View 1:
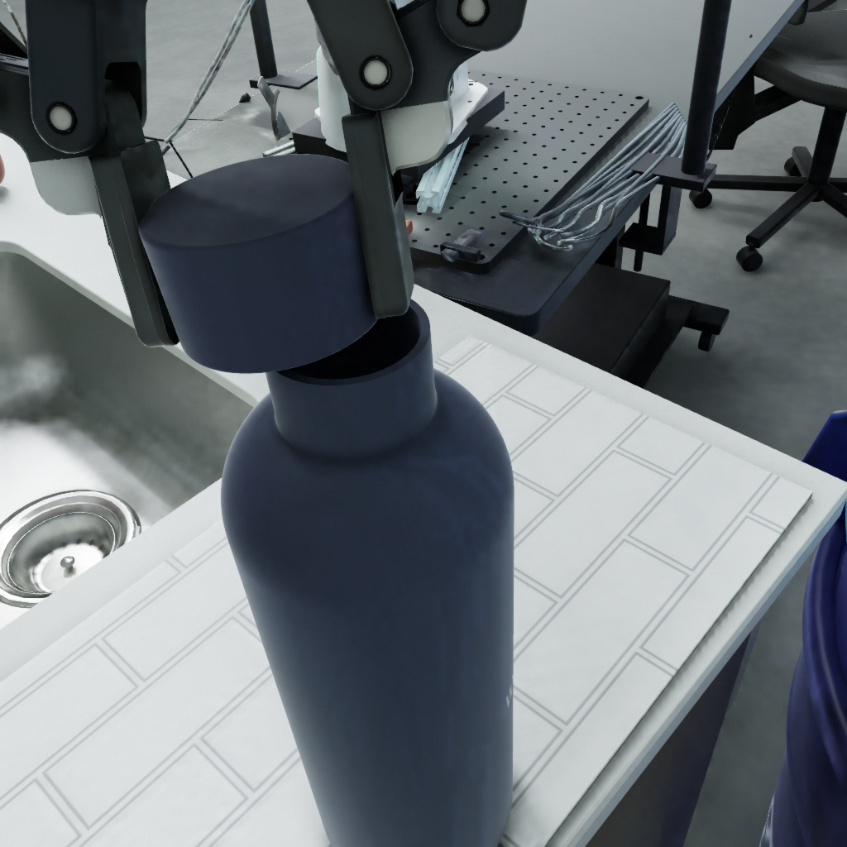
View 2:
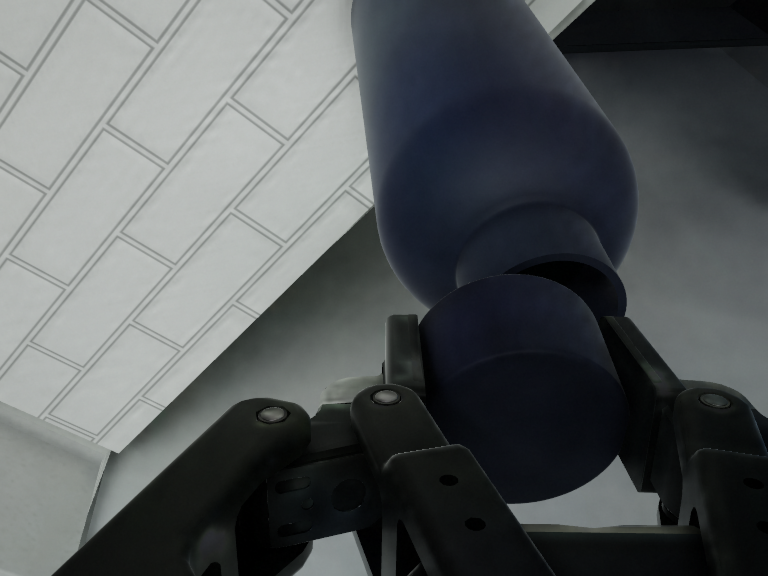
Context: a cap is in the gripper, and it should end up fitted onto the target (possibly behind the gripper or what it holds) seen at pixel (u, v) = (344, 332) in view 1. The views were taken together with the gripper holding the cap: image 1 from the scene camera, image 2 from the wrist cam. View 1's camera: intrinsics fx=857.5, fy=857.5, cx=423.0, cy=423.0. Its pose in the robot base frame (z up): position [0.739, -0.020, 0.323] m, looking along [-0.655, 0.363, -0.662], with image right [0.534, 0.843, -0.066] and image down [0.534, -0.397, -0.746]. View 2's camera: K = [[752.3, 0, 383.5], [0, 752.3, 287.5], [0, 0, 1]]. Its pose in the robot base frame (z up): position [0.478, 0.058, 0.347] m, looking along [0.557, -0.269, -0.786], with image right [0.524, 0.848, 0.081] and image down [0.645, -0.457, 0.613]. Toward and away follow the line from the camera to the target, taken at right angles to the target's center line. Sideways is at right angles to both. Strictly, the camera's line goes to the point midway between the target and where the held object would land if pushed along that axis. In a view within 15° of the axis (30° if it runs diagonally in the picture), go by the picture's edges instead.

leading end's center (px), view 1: (283, 316)
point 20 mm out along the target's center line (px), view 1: (332, 249)
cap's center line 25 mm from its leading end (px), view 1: (251, 202)
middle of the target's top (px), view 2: (548, 318)
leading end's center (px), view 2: (504, 351)
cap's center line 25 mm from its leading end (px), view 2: (520, 430)
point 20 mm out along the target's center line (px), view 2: (572, 379)
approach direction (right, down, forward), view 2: [-0.08, -0.61, 0.79]
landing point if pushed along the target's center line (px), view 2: (498, 330)
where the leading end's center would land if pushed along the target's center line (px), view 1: (289, 343)

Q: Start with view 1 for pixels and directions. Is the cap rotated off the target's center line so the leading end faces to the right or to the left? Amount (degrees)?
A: right, 3.8°

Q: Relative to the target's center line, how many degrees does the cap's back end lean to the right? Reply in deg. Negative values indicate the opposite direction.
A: -3.8

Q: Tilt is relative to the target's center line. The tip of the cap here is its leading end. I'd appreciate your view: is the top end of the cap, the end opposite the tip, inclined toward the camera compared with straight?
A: No

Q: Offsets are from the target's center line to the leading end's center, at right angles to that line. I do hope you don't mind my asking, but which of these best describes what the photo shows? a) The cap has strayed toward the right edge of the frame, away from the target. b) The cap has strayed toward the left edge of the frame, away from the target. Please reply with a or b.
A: b

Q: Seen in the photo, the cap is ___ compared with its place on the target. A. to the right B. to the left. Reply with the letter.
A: B
